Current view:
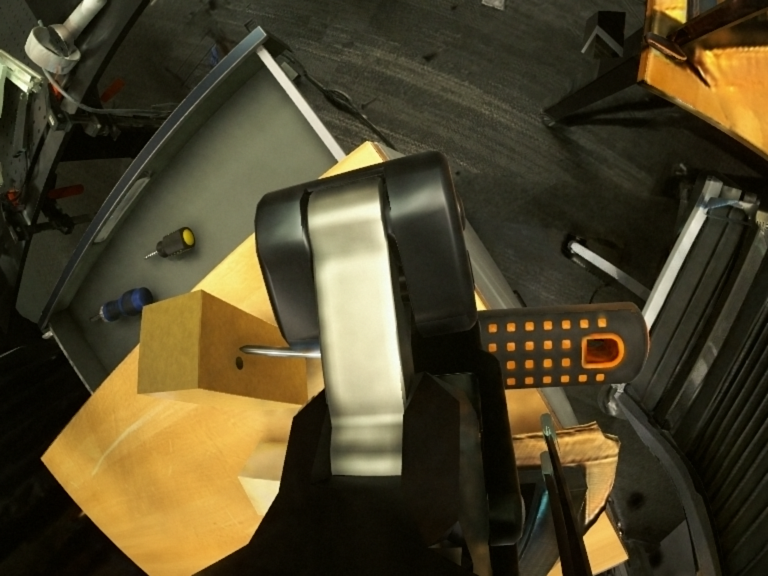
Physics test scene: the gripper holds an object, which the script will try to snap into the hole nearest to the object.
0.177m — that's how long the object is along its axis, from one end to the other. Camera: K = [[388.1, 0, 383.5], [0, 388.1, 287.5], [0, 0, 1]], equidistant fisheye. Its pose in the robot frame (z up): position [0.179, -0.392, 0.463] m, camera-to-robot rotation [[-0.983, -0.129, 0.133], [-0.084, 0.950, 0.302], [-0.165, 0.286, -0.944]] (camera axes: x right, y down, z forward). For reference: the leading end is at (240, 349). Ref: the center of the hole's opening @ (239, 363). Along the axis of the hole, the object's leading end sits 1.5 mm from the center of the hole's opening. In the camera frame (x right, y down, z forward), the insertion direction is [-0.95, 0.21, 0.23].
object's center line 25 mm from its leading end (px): (280, 350)
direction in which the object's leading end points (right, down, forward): [-0.93, 0.07, 0.36]
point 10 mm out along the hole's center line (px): (255, 360)
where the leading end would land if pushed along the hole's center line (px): (237, 349)
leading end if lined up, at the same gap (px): (241, 362)
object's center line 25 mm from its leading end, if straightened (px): (282, 341)

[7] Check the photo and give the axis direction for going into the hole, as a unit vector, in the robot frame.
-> [0.94, 0.35, 0.00]

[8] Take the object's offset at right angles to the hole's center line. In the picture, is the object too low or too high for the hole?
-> It's too high in the picture.

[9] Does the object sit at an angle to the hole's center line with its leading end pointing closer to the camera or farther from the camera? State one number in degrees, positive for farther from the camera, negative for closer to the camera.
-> 6.8

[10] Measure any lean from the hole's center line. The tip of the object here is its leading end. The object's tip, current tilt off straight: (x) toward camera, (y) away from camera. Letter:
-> y

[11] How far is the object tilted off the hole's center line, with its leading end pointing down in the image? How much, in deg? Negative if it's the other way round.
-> -8.5

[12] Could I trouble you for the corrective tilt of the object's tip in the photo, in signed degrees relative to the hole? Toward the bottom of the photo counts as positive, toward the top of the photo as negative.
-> +8.5°

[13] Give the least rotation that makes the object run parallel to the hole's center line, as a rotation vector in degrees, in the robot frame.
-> [3, -9, 6]

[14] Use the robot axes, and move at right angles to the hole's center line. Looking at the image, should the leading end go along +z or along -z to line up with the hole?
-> +z

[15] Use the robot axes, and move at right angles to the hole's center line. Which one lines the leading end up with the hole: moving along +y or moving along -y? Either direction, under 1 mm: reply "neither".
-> +y
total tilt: 10.9°
